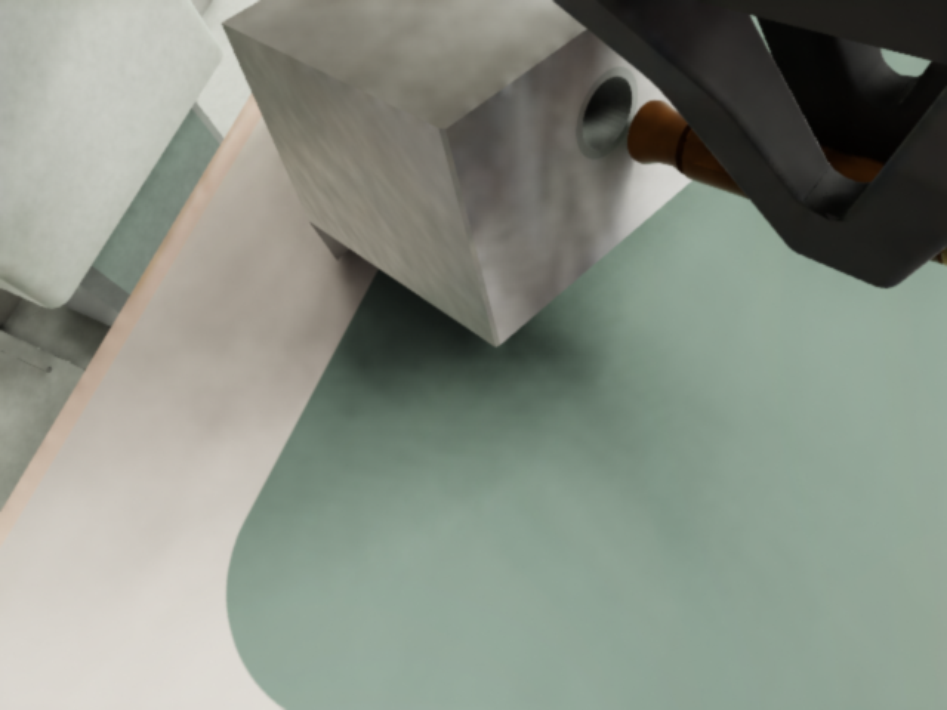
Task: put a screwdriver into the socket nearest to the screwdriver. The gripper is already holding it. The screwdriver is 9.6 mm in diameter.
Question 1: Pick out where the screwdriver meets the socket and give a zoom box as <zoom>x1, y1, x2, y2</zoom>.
<zoom>560, 40, 720, 200</zoom>
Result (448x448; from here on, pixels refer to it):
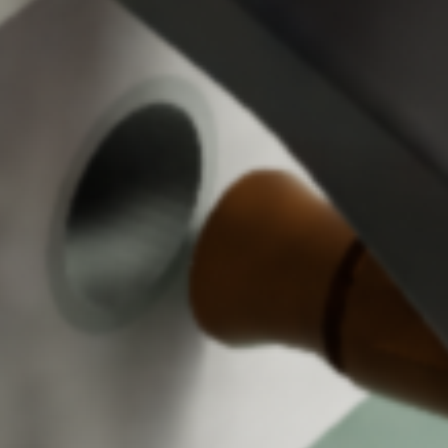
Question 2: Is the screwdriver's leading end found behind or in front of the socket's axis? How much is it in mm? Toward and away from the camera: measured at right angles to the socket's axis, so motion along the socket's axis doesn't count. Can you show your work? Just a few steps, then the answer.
Leading end at (240, 254), socket at (134, 208)
Gap along the axis ≈ 4.1 mm
Pushed straight in, it lands at (182, 231)
Its miss has a component of 52.9 px away from the viewer
Scale that way ≈ 10.25 px/mm
Offset = 52.9 / 10.25 = 5.2 mm
So: 5.2 mm behind
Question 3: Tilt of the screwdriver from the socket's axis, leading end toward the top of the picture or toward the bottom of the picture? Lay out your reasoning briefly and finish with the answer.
Leading end at (240, 254)
10 mm back along its center line: (390, 300)
If it were straight, that would be at (390, 315)
The difference has a component of 13.3 px toward the top of the picture
At about 20.34 px/mm, that's 13.3 / 20.34 = 0.7 mm
Its rear end leans asin(0.7 / 10) = 4° that way, so its leading end points toward the bottom of the picture
So: down
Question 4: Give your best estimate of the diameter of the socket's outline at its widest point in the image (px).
220
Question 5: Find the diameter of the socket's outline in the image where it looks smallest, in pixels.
118
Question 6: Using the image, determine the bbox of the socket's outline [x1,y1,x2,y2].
[64, 102, 201, 309]
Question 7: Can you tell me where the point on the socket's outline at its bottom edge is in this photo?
(93, 308)
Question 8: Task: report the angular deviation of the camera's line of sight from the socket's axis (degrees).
55
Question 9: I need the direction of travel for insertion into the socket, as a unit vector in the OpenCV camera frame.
[-0.67, -0.47, 0.57]
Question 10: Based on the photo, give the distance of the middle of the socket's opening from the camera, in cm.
13.2 cm
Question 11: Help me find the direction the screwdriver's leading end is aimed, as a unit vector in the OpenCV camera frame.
[-0.65, -0.41, 0.64]
